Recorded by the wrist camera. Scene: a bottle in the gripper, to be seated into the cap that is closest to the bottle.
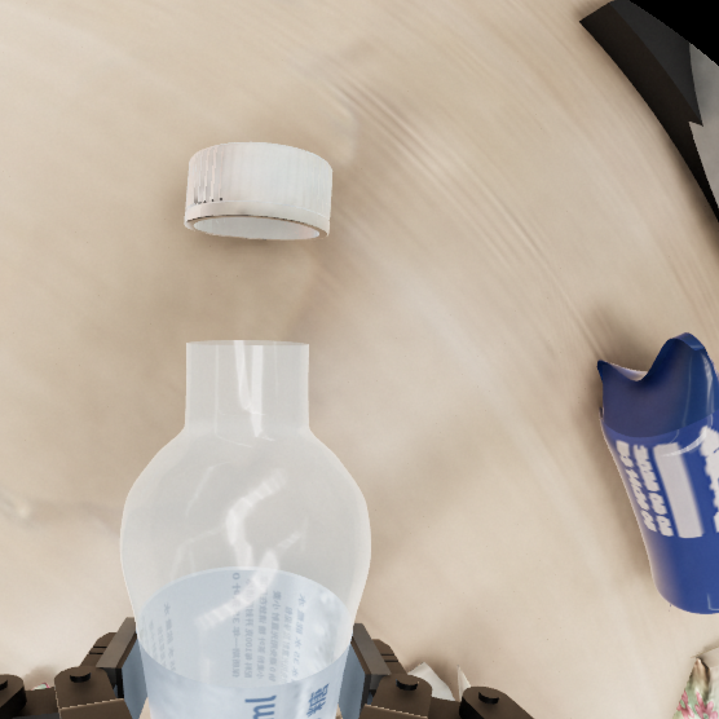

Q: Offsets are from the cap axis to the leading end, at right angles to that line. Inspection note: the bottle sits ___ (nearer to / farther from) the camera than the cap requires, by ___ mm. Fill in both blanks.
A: Nearer to, 8.9 mm
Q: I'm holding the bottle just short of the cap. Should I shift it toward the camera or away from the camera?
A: I should shift it away from the camera.
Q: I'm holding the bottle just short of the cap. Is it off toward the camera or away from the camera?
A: It's off toward the camera.
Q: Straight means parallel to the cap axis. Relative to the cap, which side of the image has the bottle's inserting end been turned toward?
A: Left
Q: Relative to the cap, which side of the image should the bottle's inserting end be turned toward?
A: Right
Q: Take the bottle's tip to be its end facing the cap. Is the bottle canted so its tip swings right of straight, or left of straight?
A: Left
